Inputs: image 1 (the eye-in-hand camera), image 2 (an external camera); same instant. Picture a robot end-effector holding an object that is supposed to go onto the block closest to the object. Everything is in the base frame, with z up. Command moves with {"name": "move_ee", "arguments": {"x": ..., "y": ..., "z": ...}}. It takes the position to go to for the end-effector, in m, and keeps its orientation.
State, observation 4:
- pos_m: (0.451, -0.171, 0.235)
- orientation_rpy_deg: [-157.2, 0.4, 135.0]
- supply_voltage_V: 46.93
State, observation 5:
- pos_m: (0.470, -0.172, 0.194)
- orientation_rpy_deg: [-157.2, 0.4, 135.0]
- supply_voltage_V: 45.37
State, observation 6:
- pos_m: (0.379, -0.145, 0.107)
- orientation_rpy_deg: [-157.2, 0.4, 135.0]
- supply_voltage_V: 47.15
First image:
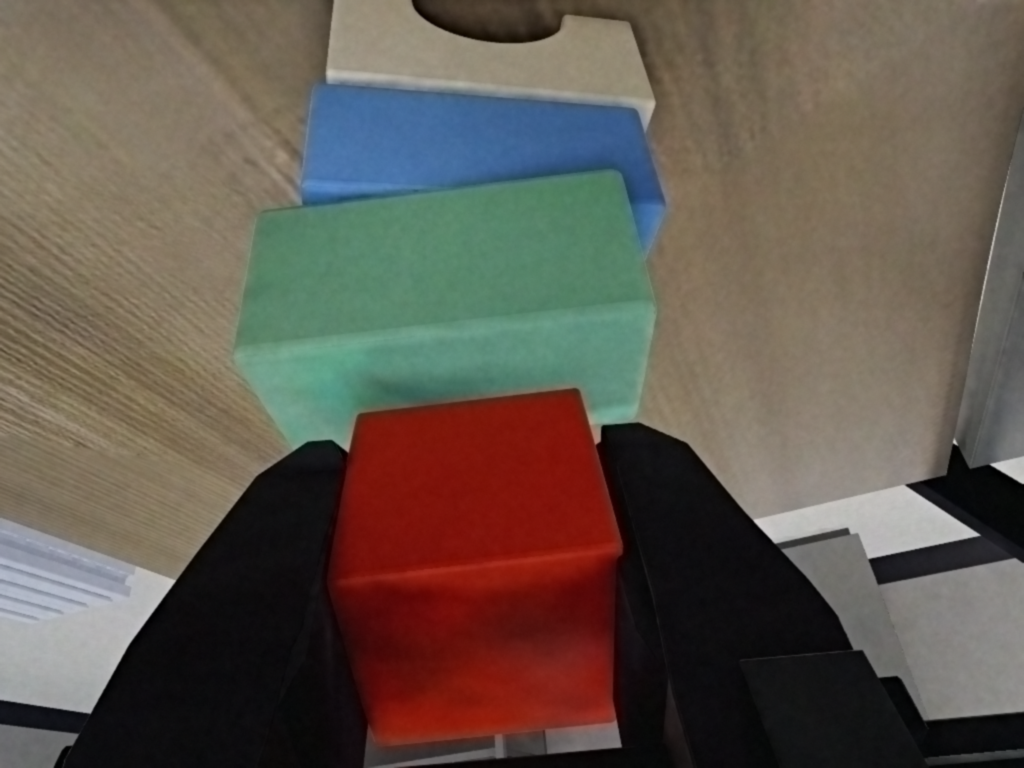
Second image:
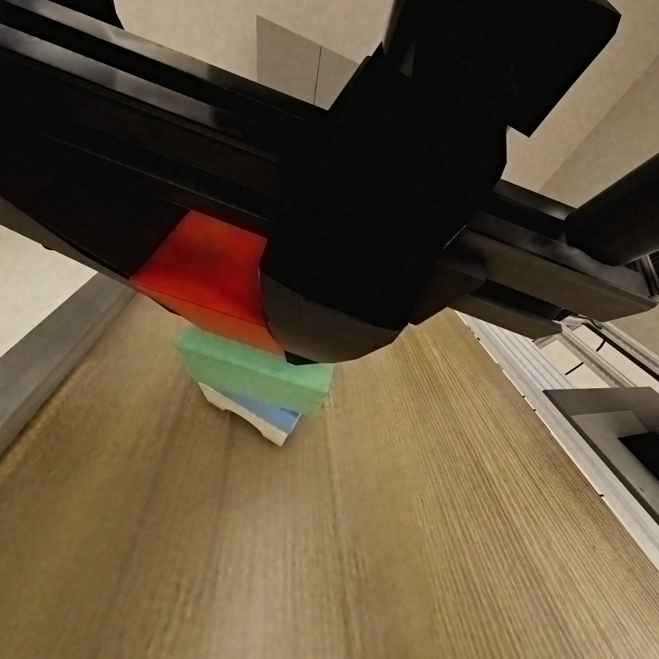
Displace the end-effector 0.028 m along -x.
{"name": "move_ee", "arguments": {"x": 0.351, "y": -0.145, "z": 0.107}}
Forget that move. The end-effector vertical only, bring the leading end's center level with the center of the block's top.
{"name": "move_ee", "arguments": {"x": 0.379, "y": -0.145, "z": 0.092}}
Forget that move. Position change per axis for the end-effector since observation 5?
(-0.091, 0.027, -0.087)
